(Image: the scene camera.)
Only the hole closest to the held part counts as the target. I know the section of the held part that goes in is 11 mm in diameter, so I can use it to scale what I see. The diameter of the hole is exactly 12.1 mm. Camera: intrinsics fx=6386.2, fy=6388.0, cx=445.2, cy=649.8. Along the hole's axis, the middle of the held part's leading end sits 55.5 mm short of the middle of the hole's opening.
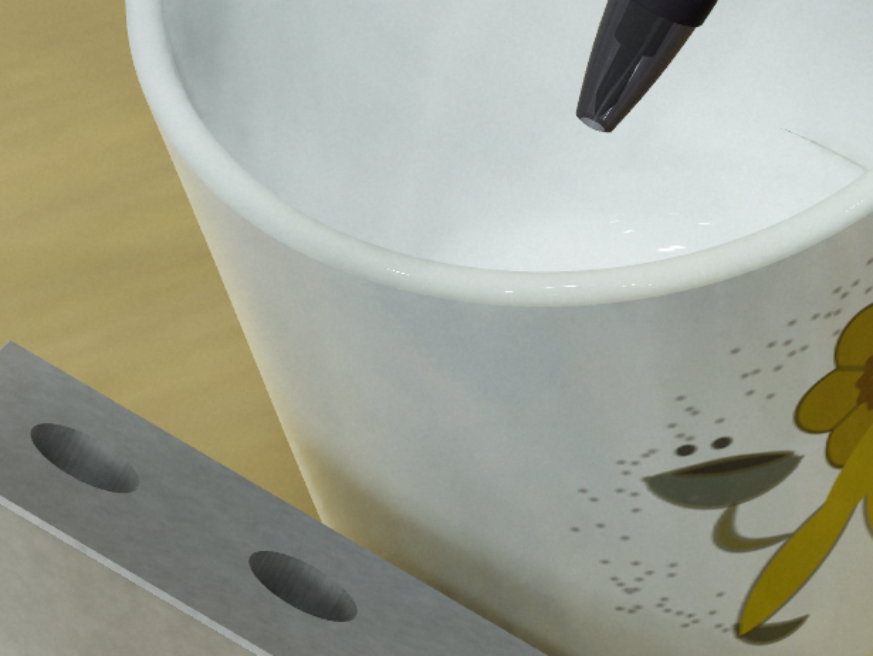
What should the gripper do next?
Shift the held part 3 mm left and 2 mm towards the camera. Then push it straight in.

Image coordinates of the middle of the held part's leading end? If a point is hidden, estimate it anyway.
(592, 124)

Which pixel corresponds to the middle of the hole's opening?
(303, 586)

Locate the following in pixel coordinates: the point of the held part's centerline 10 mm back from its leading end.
(639, 36)

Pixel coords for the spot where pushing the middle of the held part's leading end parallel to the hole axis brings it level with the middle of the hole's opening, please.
(331, 591)

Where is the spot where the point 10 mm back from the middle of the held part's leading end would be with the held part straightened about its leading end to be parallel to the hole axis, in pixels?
(641, 37)
